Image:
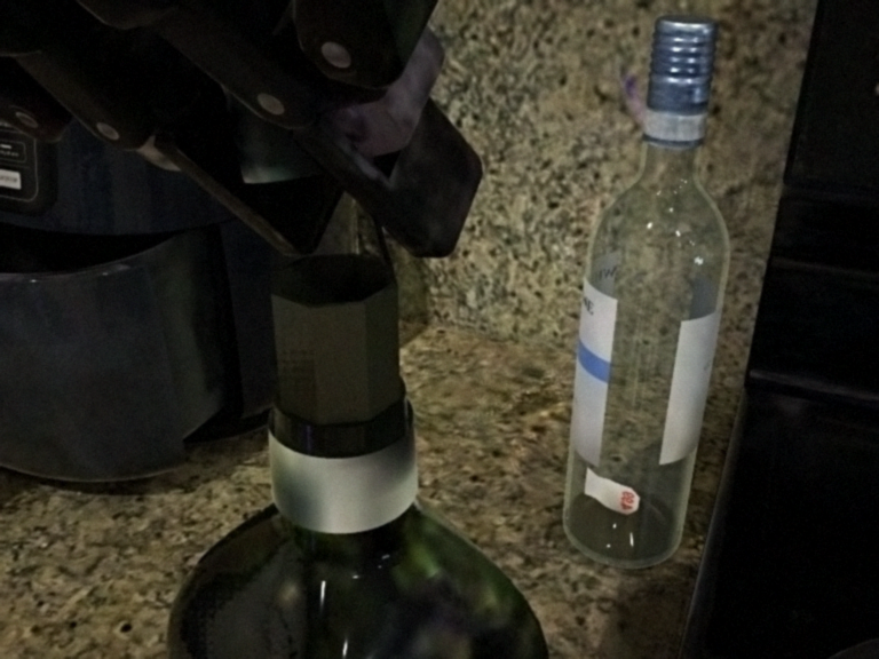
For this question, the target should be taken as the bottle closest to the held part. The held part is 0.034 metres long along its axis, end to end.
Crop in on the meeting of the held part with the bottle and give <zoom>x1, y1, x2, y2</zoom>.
<zoom>170, 50, 510, 390</zoom>
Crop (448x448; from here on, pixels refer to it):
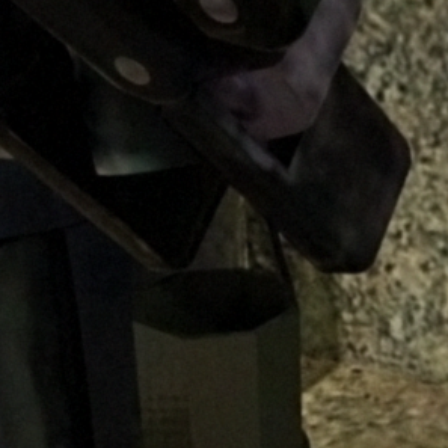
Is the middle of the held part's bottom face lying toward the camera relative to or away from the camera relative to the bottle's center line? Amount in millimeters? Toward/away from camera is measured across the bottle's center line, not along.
0 mm
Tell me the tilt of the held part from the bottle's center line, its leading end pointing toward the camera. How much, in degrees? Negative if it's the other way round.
+12
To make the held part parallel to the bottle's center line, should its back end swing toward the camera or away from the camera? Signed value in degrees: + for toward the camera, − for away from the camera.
+12
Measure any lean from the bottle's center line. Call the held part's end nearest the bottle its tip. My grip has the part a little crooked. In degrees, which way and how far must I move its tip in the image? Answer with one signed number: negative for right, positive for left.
10°
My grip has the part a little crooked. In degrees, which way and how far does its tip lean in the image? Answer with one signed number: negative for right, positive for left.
-10°
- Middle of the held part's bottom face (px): [207, 149]
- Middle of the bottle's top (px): [215, 301]
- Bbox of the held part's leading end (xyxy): [96, 125, 316, 175]
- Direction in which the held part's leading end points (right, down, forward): [0.18, 0.94, 0.30]
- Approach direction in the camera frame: [-0.01, 0.88, 0.47]
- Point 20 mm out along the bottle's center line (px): [208, 170]
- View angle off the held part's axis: 84 deg
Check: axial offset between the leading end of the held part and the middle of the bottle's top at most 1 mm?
No
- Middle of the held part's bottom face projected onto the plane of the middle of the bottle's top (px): [215, 301]
